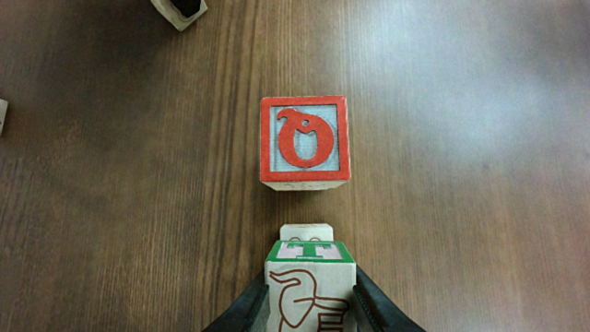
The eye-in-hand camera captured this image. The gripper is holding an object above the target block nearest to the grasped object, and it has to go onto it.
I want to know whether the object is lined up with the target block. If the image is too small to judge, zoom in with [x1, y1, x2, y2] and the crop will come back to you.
[200, 172, 360, 332]
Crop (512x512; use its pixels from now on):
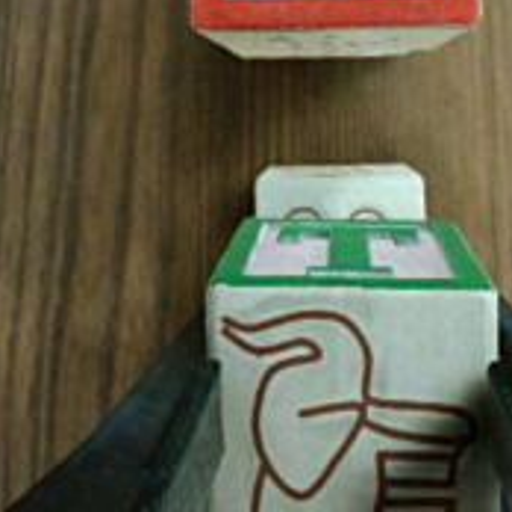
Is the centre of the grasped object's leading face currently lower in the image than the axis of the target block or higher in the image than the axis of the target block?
Lower
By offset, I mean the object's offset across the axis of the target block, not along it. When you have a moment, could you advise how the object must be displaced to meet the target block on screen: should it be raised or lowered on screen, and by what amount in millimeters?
Raised, 3 mm
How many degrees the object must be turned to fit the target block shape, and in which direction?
2° counterclockwise
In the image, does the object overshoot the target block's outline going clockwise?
Yes.
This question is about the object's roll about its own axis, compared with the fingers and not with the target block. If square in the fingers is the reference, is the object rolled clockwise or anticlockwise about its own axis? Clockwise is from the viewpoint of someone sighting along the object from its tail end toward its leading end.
Clockwise
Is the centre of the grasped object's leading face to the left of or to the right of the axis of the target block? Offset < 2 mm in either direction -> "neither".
neither
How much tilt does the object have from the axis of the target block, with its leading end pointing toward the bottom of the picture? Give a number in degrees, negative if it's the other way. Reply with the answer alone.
-5
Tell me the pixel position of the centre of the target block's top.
(341, 267)
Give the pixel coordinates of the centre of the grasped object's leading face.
(347, 328)
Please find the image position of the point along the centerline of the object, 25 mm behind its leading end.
(350, 419)
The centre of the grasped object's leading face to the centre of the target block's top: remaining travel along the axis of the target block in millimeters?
Unclear from nearly end-on: roughly 17 to 32 mm. A look from the side would help.
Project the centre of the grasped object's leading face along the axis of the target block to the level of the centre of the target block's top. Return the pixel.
(343, 285)
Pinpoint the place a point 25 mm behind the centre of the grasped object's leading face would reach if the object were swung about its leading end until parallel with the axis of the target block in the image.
(354, 399)
